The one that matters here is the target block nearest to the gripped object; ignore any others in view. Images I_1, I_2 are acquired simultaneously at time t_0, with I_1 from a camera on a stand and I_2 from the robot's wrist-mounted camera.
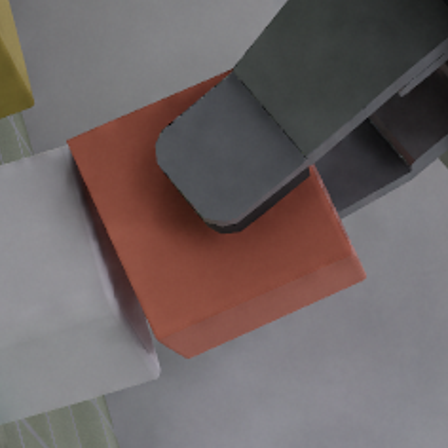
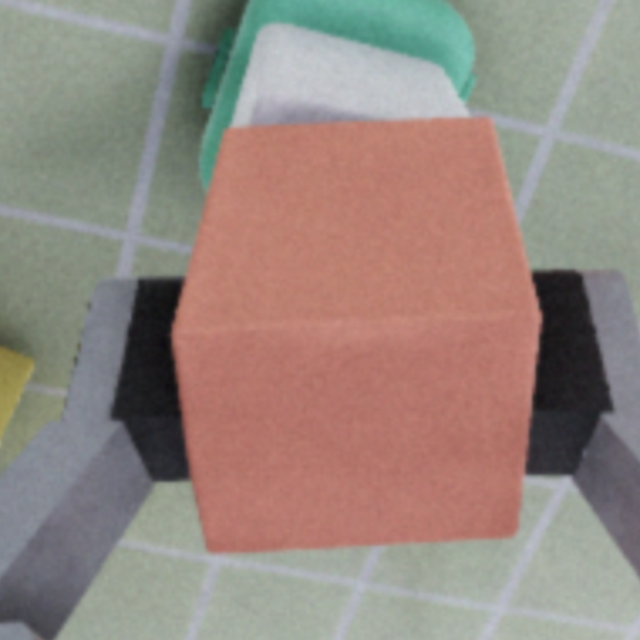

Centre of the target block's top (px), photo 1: [117, 259]
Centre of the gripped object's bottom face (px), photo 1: [126, 254]
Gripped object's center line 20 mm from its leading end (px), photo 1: [237, 202]
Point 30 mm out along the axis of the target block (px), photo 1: [288, 197]
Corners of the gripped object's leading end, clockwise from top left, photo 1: [65, 138], [99, 176], [183, 362], [156, 340]
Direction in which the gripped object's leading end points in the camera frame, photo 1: [-0.90, 0.43, 0.00]
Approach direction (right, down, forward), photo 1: [-0.94, 0.34, 0.03]
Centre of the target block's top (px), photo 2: [346, 217]
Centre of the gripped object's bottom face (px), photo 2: [361, 225]
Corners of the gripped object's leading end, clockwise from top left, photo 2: [223, 121], [493, 114], [480, 314], [245, 320]
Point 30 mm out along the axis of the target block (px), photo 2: [352, 386]
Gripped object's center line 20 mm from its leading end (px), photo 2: [365, 342]
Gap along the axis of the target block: 1.9 mm
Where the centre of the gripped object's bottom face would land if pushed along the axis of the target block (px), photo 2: [360, 216]
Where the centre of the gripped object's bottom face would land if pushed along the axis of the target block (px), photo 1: [115, 258]
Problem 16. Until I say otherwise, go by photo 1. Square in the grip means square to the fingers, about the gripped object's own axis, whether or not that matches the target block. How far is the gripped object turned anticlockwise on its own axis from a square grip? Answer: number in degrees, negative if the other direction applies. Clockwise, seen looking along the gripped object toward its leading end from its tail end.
0
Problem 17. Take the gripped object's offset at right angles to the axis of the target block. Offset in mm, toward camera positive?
1.9 mm
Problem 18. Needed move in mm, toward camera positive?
-1.9 mm
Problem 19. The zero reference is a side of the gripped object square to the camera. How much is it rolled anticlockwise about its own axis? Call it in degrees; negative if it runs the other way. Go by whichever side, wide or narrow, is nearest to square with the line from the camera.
-11
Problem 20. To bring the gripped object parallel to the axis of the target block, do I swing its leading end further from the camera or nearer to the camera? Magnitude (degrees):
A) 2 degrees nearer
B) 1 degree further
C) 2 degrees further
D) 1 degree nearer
C
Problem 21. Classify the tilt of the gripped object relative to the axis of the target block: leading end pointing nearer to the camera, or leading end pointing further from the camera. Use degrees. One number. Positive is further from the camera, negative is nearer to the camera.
-2
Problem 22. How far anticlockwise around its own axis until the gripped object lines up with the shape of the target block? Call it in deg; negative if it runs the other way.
-18
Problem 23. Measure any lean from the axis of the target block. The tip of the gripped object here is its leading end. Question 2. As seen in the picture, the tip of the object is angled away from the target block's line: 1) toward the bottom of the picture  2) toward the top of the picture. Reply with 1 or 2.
1
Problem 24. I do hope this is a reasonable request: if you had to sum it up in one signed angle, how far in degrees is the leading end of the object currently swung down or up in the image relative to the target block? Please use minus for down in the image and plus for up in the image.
-5°
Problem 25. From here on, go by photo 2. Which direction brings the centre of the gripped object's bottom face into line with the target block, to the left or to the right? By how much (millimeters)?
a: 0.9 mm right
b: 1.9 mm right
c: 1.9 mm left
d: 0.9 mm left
c
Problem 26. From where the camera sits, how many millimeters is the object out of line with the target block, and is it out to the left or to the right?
1.9 mm, to the right
